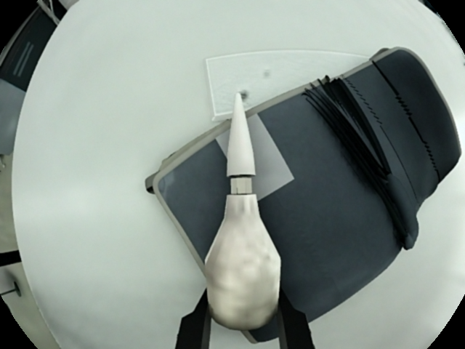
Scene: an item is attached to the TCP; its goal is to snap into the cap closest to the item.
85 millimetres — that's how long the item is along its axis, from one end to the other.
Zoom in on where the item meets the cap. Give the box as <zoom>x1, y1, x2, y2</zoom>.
<zoom>190, 160, 290, 260</zoom>
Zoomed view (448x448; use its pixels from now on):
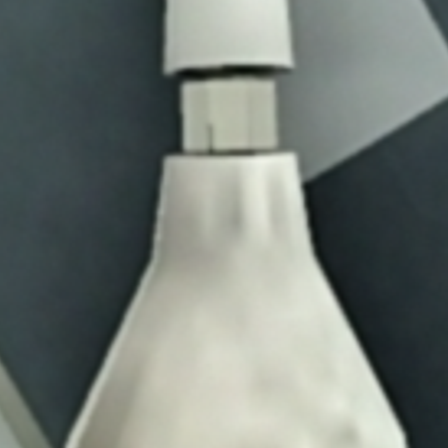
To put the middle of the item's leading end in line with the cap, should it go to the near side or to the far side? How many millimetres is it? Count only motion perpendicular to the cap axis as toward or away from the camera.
Unclear from this view: probably between 6 mm to the near side and 11 mm to the far side. A closer look or another angle would help.
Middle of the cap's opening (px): (228, 71)
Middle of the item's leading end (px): (228, 83)
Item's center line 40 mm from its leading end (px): (235, 398)
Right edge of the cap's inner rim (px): (283, 69)
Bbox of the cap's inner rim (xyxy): [175, 65, 283, 76]
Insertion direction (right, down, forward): [-0.03, -0.99, 0.11]
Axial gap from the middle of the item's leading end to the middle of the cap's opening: 1 mm
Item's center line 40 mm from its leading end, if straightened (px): (237, 399)
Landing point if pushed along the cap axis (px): (227, 71)
